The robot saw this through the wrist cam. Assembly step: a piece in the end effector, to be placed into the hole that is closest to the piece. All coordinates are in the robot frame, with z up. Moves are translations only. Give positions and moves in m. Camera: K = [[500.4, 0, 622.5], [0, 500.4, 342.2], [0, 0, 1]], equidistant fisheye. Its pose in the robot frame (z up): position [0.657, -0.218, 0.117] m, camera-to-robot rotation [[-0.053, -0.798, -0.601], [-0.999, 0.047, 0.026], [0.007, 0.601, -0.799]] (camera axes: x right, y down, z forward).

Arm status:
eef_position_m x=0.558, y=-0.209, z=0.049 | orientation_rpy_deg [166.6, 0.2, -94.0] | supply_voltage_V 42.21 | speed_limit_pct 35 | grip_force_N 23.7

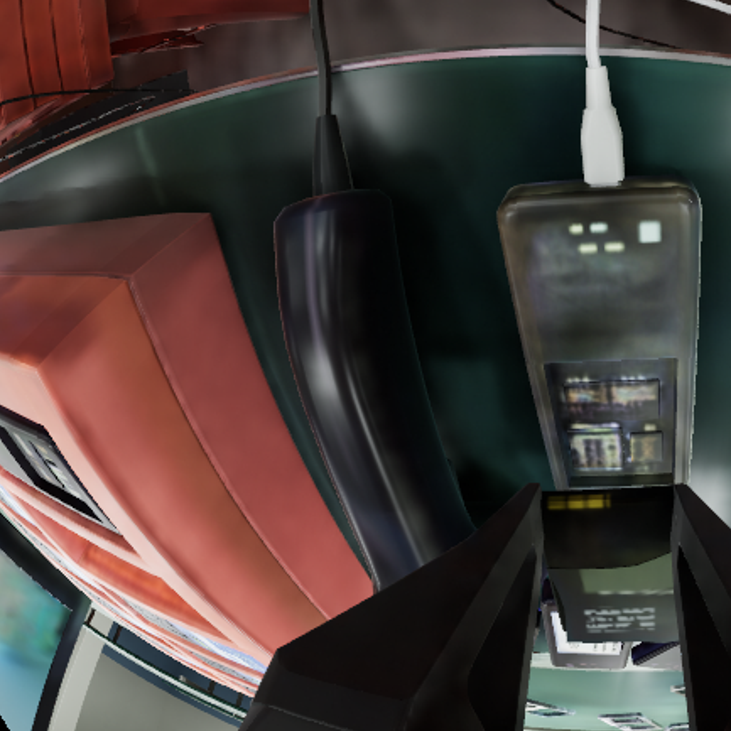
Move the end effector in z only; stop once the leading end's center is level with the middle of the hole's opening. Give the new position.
x=0.558, y=-0.209, z=0.010
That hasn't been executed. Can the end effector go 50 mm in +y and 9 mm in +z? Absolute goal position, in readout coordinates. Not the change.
x=0.558, y=-0.159, z=0.058
